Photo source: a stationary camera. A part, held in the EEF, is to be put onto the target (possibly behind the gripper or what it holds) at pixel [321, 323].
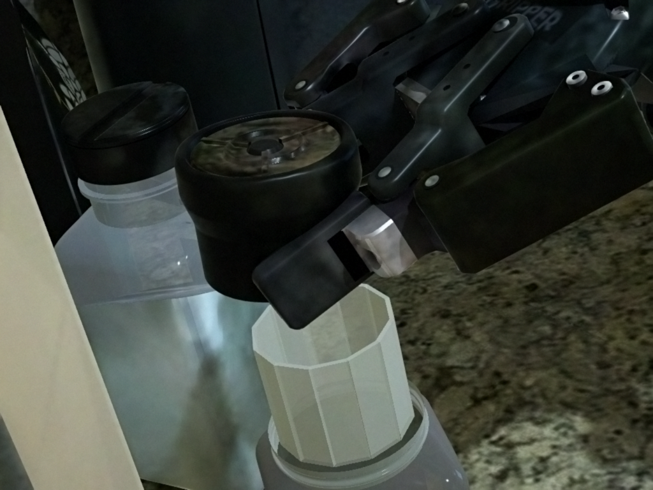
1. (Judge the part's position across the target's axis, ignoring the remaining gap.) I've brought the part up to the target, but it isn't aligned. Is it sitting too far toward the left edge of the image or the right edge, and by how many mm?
The left edge, 6 mm

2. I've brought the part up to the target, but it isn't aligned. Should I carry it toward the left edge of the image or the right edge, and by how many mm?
The right edge, 6 mm

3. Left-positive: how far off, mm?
6 mm

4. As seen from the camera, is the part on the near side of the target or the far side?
far

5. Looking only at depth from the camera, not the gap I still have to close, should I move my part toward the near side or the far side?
Toward the near side.

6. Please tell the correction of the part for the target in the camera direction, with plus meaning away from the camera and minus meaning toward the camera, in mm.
-22 mm

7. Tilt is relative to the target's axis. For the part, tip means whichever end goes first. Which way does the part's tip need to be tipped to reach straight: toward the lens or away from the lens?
Away from the lens, by 2.2°.

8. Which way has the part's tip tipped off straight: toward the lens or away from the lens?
Toward the lens, by 2.2°.

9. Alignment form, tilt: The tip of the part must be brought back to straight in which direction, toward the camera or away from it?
The tip must be brought back 2.2° away from the camera.

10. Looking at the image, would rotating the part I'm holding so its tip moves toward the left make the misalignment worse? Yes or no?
Yes

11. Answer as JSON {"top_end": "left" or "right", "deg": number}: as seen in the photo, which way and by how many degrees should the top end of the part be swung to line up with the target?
{"top_end": "left", "deg": 5.3}
